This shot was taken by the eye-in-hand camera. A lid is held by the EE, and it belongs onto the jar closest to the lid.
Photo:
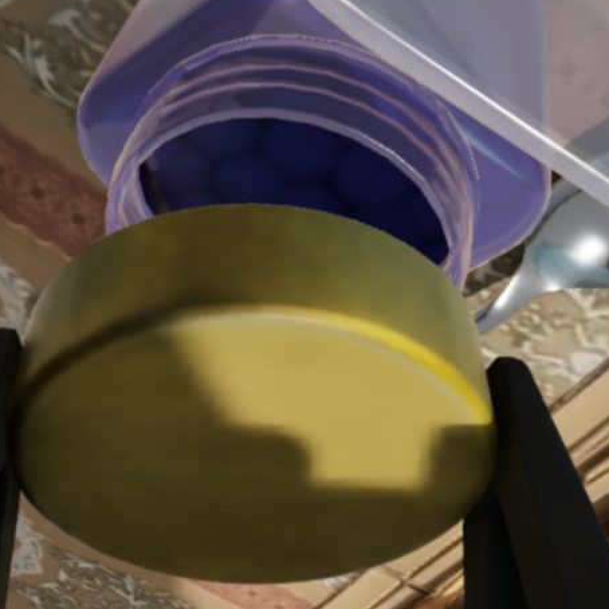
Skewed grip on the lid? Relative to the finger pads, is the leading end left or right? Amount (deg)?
0°
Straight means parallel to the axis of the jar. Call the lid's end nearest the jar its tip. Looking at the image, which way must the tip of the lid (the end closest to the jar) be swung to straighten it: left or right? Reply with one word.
right
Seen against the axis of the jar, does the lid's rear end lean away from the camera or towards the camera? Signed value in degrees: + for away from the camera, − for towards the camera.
+2
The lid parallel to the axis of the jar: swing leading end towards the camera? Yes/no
no
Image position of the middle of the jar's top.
[278, 261]
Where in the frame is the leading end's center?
[252, 367]
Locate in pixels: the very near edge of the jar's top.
[318, 115]
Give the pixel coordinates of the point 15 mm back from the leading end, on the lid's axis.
[250, 469]
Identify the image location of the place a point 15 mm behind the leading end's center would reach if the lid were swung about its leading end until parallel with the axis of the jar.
[226, 462]
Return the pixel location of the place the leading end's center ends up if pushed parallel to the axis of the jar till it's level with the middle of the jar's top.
[281, 260]
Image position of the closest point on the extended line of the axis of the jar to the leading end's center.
[249, 368]
